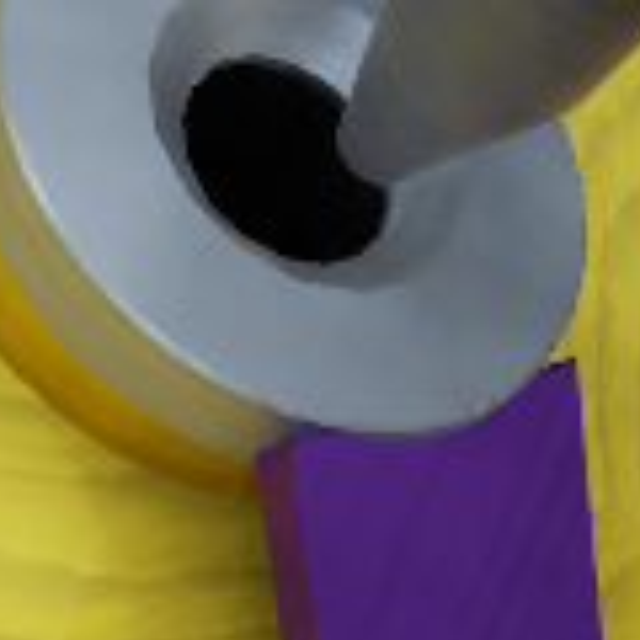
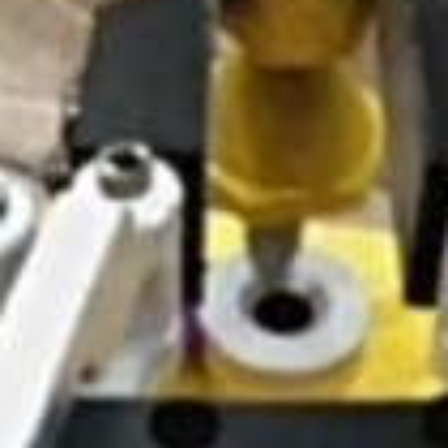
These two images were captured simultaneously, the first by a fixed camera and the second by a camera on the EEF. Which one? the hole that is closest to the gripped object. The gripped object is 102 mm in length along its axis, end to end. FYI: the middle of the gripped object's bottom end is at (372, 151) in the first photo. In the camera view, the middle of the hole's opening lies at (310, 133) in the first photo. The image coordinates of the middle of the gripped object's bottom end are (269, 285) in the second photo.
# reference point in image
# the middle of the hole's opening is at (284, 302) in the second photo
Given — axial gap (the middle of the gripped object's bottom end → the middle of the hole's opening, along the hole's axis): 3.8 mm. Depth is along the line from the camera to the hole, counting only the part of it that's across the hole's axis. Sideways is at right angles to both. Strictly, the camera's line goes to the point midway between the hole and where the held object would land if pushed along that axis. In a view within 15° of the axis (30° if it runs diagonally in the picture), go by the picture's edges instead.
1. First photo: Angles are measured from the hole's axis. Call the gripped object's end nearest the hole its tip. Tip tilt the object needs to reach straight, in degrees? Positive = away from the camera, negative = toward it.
+4°
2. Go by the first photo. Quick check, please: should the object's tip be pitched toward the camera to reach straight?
No
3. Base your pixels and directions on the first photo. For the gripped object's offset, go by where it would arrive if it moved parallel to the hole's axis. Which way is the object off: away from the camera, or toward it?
toward
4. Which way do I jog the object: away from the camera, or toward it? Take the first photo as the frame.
away
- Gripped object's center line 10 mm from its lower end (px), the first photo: (477, 37)
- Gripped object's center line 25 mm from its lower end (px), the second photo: (277, 183)
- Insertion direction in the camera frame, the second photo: [-0.08, 0.83, 0.55]
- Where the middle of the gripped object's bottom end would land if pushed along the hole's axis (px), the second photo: (267, 300)
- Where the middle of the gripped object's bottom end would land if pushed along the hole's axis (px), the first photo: (338, 189)
